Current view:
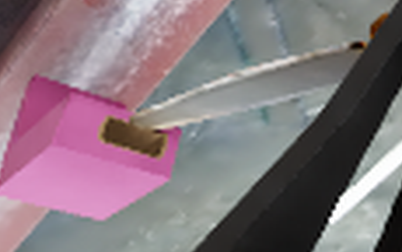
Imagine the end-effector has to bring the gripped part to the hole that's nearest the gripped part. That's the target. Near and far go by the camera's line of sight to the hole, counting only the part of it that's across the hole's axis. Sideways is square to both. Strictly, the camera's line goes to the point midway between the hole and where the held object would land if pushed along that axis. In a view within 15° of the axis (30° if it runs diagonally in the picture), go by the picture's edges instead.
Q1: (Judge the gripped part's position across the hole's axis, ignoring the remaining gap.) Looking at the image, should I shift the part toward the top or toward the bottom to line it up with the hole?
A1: Shift it toward the bottom of the image.

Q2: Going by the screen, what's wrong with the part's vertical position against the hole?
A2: It's high

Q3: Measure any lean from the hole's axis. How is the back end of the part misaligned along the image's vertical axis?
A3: Tilted down

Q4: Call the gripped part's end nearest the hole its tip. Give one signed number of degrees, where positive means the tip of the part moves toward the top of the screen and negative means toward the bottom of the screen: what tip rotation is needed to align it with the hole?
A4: -11

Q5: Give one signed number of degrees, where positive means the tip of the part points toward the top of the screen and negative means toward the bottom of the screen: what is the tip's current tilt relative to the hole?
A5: 11
